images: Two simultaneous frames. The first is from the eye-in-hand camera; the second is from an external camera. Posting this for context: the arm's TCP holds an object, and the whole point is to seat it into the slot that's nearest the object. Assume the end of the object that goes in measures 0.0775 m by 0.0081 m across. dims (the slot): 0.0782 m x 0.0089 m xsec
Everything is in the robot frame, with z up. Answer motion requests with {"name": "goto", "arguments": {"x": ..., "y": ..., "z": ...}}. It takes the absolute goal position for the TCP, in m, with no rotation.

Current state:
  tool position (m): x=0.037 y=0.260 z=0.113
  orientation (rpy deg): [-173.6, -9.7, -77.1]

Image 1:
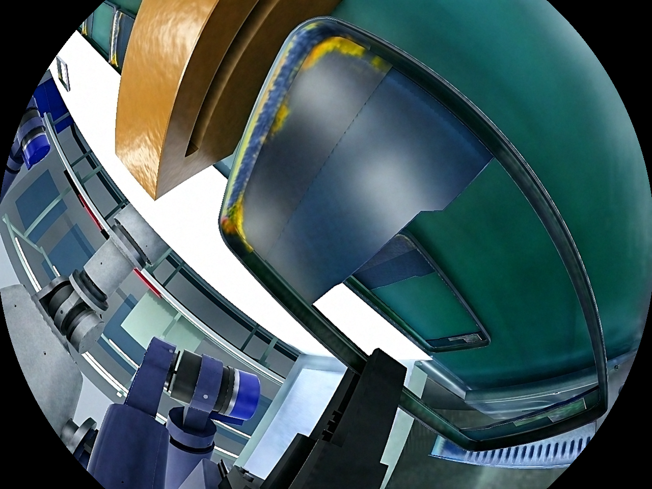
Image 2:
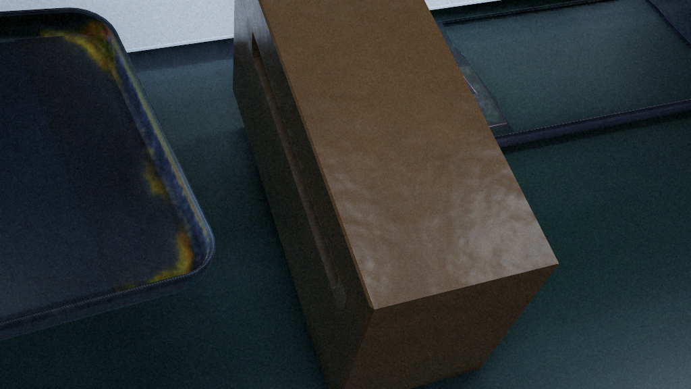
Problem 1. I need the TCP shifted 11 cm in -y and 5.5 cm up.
{"name": "goto", "arguments": {"x": 0.037, "y": 0.150, "z": 0.168}}

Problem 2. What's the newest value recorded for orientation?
[-173.6, -9.7, -77.1]
